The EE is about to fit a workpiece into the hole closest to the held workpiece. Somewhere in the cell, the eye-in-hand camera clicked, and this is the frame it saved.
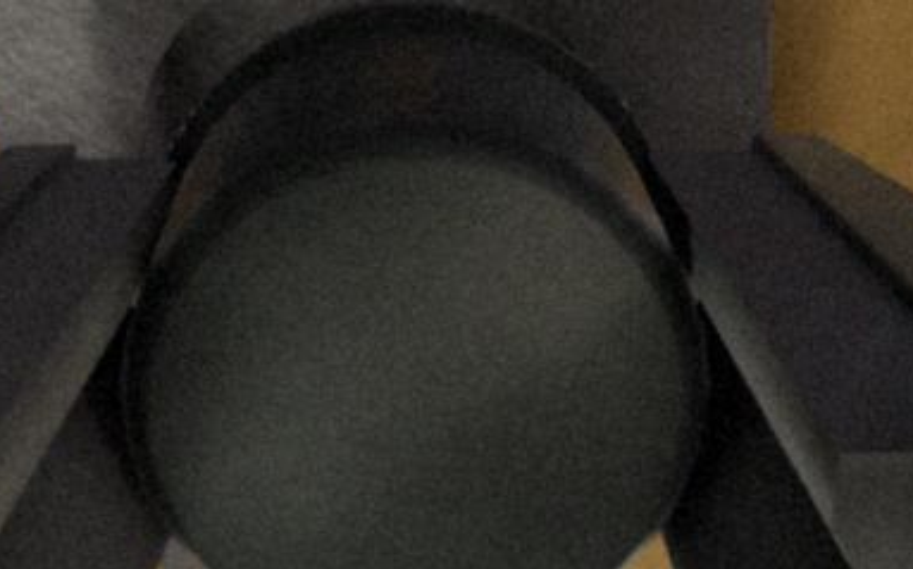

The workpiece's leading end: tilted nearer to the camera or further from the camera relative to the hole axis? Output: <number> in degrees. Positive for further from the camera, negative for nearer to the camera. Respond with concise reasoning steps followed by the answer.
Leading end at (410, 269)
20 mm back along its center line: (413, 383)
If it were straight, that would be at (398, 430)
The difference has a component of 45.8 px nearer to the camera
At about 13.15 px/mm, that's 45.8 / 13.15 = 3.5 mm
Its back end leans asin(3.5 / 20) = 10° that way, so its leading end points further from the camera
=> 10

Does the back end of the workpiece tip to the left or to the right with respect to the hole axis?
Right

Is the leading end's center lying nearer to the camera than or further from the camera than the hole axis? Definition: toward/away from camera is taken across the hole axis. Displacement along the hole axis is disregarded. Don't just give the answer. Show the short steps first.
Leading end at (410, 269), hole at (372, 190)
Gap along the axis ≈ 15.8 mm
Pushed straight in, it lands at (417, 169)
Its miss has a component of 24.5 px nearer to the camera
Scale that way ≈ 11.31 px/mm
Offset = 24.5 / 11.31 = 2.2 mm
=> Nearer

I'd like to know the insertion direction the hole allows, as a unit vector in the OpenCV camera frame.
[0.04, -0.66, 0.75]

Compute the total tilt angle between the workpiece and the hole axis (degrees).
10
